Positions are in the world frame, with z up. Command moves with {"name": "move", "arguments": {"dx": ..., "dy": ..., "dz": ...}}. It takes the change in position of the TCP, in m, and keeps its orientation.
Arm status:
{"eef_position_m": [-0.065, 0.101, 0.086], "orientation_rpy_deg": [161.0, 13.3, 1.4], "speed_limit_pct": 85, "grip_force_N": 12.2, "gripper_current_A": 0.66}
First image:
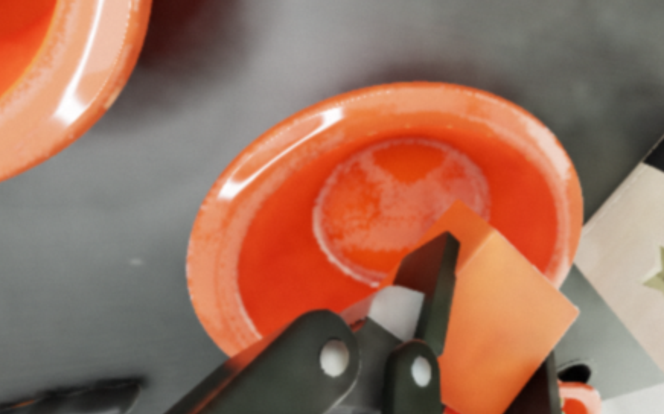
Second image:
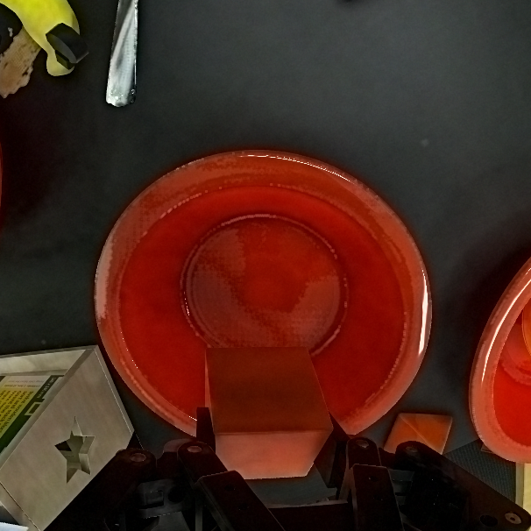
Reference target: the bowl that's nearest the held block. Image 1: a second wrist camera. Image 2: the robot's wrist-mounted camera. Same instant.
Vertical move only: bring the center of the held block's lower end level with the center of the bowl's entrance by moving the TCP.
{"name": "move", "arguments": {"dx": 0.000, "dy": 0.000, "dz": -0.013}}
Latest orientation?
[161.0, 13.3, 1.4]
